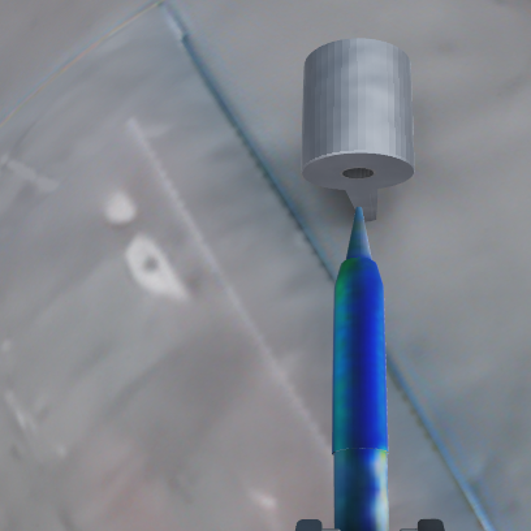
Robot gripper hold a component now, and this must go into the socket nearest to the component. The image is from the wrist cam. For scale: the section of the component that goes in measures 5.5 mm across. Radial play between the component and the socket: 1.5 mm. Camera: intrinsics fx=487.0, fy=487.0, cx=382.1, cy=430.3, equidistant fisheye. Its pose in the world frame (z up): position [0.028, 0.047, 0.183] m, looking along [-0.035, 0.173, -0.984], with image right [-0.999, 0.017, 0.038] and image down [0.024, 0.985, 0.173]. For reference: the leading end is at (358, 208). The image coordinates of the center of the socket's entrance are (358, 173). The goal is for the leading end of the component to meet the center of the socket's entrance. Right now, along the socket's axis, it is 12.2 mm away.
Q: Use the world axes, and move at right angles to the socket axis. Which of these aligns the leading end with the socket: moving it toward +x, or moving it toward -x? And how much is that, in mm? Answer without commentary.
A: 0.1 mm +x
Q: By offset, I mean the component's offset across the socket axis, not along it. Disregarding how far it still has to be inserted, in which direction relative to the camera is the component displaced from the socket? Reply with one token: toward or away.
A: toward
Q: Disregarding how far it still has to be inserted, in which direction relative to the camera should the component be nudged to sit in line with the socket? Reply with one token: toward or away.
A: away
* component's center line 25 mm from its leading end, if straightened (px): (360, 304)
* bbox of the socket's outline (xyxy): [342, 167, 373, 178]
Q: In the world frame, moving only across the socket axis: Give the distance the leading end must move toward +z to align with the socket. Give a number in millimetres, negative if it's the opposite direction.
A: -6.5
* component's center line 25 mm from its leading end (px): (358, 290)
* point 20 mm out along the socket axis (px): (358, 243)
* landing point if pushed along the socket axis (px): (358, 164)
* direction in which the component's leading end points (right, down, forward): [-0.02, -0.97, 0.25]
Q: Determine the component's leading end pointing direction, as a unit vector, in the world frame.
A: [-0.01, -0.91, -0.41]
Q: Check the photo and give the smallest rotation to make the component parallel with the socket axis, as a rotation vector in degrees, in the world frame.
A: [-24, 0, 0]
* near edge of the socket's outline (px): (358, 167)
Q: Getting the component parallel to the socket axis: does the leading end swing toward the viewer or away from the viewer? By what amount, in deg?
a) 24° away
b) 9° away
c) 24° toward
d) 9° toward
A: c
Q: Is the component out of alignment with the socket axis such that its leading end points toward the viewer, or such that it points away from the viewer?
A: away
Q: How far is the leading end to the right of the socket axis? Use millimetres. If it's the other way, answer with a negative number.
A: 0.1
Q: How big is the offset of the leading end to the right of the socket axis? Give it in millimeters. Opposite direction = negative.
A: 0.1
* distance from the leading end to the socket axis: 6.6 mm
